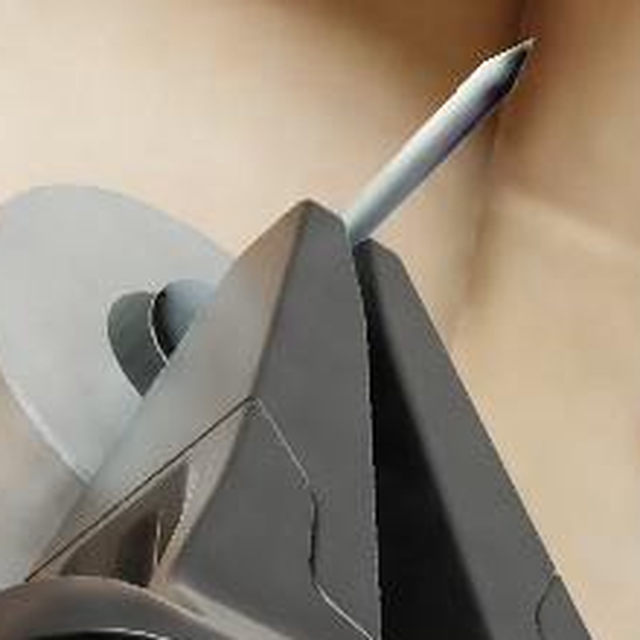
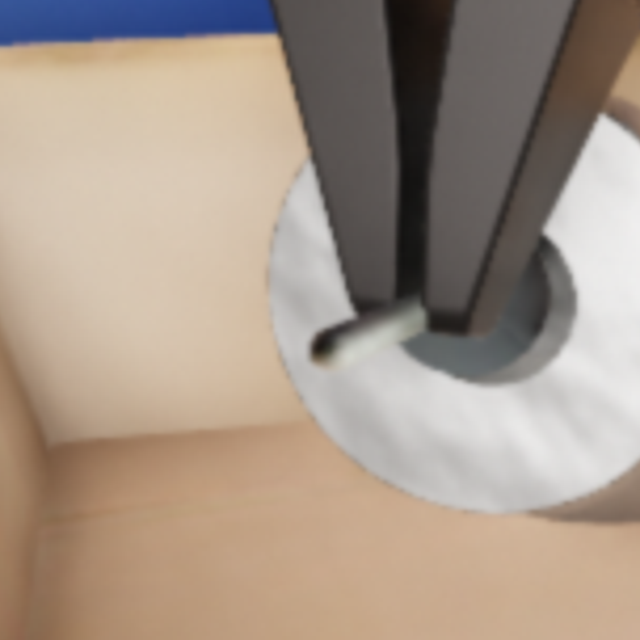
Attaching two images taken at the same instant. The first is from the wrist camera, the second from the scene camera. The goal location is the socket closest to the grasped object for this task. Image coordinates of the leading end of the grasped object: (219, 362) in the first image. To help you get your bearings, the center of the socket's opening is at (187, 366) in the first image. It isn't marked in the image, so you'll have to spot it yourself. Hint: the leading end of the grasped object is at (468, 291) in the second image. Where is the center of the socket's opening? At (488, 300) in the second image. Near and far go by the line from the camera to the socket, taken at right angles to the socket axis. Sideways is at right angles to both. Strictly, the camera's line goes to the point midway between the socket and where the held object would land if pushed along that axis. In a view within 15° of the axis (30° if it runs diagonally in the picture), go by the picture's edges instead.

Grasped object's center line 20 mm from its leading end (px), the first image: (363, 209)
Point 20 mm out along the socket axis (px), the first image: (329, 217)
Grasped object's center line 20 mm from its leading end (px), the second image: (407, 318)
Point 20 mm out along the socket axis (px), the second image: (432, 325)
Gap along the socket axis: 2.7 mm
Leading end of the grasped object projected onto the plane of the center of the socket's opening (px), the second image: (475, 288)
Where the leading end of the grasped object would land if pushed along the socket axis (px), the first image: (200, 381)
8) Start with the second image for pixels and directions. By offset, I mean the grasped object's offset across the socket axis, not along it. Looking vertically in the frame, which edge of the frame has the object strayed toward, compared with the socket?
The top edge
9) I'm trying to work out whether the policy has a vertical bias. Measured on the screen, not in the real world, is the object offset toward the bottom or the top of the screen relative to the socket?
Top
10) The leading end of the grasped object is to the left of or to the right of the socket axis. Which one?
Left
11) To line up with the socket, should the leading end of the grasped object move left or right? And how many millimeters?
1.3 mm right
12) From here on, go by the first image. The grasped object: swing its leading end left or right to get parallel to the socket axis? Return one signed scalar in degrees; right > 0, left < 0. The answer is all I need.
0
